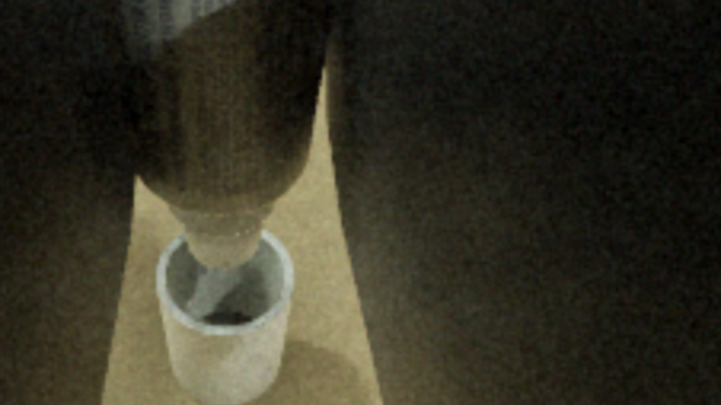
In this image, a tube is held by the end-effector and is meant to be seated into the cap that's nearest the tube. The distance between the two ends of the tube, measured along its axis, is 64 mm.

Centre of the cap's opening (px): (225, 274)
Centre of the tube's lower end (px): (223, 243)
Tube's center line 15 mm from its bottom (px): (221, 148)
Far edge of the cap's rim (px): (226, 226)
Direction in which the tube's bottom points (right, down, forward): [-0.04, 0.56, 0.83]
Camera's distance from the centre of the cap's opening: 10.4 cm
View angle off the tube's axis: 34°
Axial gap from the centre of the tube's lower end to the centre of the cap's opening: 8 mm
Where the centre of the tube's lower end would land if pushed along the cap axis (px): (222, 289)
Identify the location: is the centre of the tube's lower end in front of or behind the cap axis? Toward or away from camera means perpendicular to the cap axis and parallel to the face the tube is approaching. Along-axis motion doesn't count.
In front
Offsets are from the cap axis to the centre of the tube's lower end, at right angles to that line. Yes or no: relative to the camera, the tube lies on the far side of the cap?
No
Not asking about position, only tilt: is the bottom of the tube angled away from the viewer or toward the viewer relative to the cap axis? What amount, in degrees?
1° away
